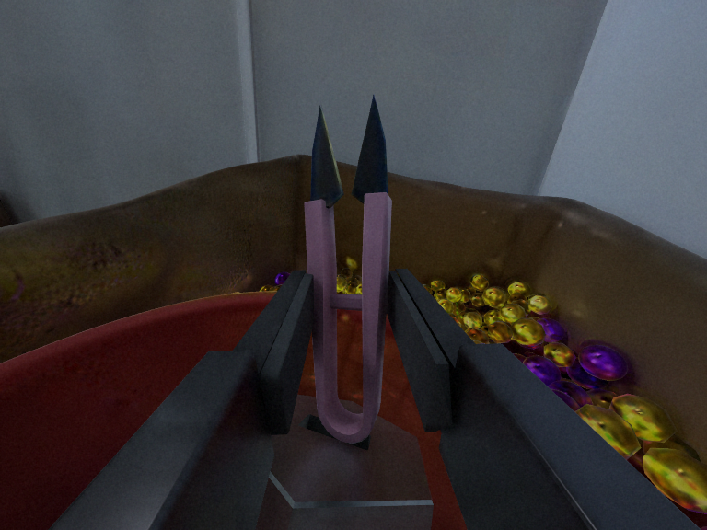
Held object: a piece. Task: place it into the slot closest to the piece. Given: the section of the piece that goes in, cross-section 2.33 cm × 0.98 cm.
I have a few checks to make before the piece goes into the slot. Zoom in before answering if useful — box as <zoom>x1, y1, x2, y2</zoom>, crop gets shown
<zoom>90, 130, 490, 530</zoom>
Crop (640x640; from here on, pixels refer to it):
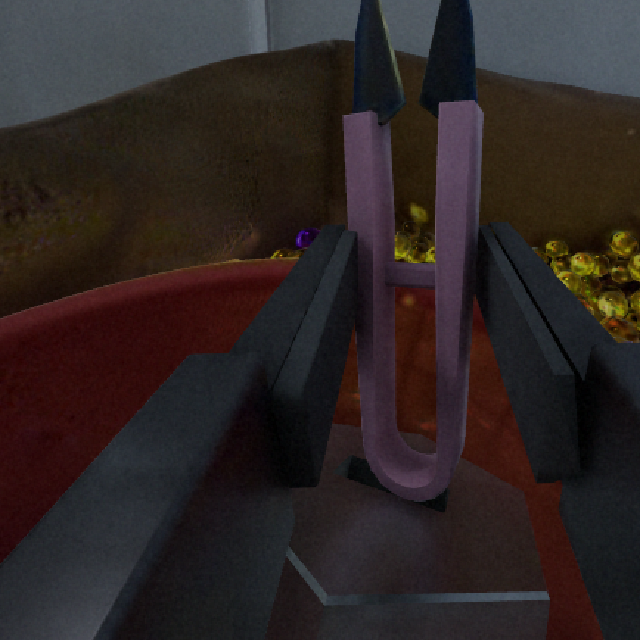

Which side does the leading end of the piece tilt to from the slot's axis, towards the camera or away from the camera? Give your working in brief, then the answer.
If it were straight, the piece would be seen about 68° from end-on
It's seen about 52° from end-on
Its tail end leans 68 - 52 = 16° towards the camera, so its leading end points away from the camera
Answer: Away

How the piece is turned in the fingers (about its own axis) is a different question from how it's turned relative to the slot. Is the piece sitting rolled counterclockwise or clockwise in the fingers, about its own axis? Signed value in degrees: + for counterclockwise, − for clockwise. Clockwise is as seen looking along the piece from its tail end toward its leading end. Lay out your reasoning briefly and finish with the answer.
Across its leading end, its midline runs from (393, 477) to (438, 490)
Square in the fingers, that would run from (390, 484) to (439, 482)
So it's rolled about 22° clockwise
Answer: -22

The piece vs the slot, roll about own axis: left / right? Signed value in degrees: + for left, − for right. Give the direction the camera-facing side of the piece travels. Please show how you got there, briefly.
Across its leading end, its midline runs from (393, 477) to (438, 490)
Matched to the slot, that would run from (391, 480) to (438, 487)
So it's rolled about 9° left
Answer: 9

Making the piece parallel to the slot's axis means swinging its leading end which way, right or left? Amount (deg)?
Left, 12°

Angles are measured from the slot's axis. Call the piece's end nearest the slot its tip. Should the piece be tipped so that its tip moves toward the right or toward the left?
Its tip should move toward the left.

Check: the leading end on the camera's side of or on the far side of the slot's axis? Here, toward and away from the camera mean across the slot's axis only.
Camera's side

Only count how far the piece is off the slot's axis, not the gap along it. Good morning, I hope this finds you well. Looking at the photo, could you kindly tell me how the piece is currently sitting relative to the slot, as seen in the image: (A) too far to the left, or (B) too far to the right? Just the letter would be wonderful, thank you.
B

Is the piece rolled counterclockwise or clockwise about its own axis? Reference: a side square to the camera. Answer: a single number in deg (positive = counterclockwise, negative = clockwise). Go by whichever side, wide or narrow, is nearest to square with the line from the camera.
-22

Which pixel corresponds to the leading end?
(415, 483)

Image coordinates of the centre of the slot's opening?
(392, 480)

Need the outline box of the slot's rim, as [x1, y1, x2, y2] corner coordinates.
[332, 454, 450, 513]

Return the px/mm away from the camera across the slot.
2.2

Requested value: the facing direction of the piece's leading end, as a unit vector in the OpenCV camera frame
[0.01, 1.00, 0.01]

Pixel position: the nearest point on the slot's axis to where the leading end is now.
(395, 471)

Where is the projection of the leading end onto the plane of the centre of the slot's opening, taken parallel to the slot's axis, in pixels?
(413, 493)

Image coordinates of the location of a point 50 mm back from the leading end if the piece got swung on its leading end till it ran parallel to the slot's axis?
(461, 250)

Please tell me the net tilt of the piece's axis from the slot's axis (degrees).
20°
